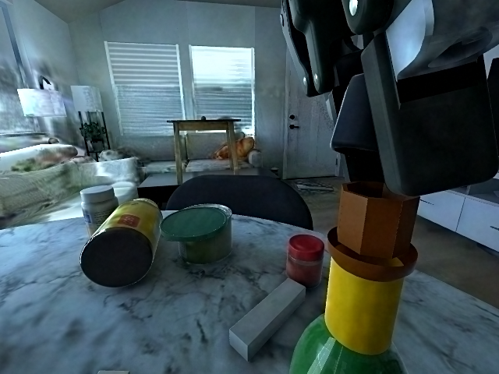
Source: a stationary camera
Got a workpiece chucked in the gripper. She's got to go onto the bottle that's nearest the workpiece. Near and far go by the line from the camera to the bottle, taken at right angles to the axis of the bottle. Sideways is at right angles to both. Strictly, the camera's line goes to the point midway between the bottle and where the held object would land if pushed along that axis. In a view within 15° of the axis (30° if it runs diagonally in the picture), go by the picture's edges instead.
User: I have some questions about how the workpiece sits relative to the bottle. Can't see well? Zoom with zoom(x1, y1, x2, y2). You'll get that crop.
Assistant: zoom(270, 100, 460, 290)
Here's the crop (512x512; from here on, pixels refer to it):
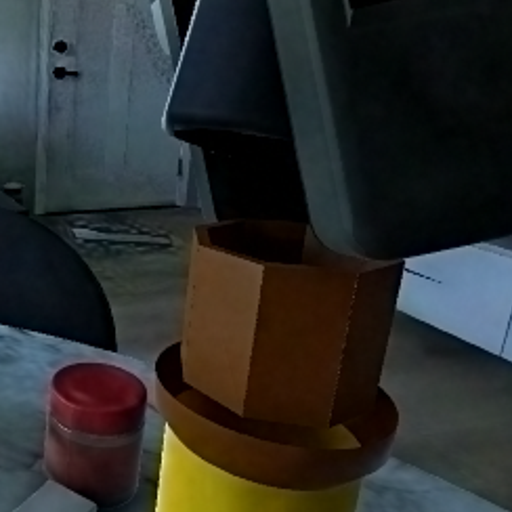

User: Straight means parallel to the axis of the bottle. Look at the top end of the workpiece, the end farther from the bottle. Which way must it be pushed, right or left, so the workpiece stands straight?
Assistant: Left

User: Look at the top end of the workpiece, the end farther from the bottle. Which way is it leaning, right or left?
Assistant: Right

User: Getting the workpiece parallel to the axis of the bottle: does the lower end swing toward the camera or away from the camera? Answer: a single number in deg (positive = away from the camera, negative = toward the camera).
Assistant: 16

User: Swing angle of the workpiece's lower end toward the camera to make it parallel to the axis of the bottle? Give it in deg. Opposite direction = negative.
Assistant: -16
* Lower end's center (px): (272, 153)
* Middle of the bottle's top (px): (289, 241)
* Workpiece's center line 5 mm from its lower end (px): (285, 111)
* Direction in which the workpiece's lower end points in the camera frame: [-0.25, 0.96, 0.11]
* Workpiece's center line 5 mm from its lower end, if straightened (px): (278, 109)
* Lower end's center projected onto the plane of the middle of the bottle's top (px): (260, 238)
